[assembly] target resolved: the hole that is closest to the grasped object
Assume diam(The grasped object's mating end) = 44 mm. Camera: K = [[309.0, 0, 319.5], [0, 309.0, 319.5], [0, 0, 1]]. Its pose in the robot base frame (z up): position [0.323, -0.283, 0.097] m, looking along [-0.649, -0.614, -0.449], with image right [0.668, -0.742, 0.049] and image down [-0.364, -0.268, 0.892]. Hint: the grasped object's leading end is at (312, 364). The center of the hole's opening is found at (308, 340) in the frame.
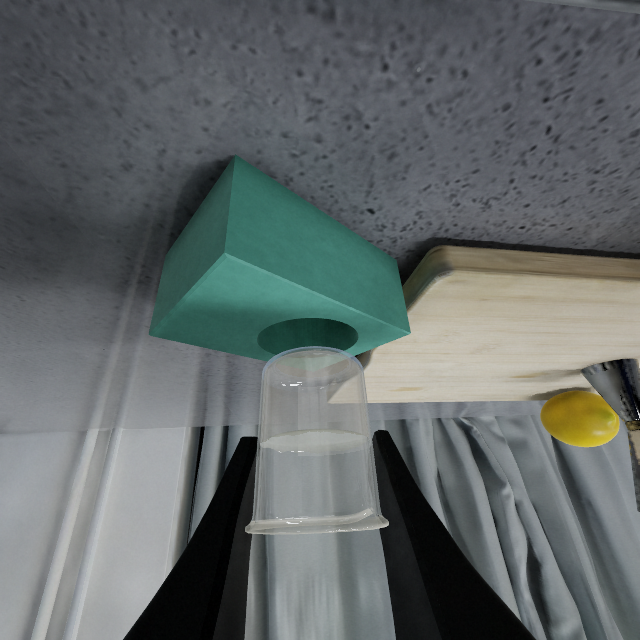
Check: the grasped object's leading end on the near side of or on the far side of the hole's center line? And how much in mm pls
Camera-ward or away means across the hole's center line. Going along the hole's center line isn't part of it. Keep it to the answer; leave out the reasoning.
Far side, 2 mm
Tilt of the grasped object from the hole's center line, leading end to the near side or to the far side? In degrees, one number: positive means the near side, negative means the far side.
-5
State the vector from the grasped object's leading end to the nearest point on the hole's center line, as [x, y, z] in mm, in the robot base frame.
[0.1, 2.3, 0.0]
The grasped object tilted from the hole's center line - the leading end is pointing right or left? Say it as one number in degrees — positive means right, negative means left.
+1
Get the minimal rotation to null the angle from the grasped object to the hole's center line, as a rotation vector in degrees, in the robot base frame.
[4, -3, 0]
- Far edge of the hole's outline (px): (309, 358)
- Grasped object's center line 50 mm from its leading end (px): (316, 493)
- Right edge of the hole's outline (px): (358, 338)
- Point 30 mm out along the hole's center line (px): (310, 408)
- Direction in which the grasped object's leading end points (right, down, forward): [-0.04, -0.85, 0.52]
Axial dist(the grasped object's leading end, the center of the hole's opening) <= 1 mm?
No
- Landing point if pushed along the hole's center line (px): (311, 342)
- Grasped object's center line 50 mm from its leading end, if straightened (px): (317, 493)
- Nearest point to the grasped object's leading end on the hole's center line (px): (308, 363)
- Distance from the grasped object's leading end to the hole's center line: 2 mm
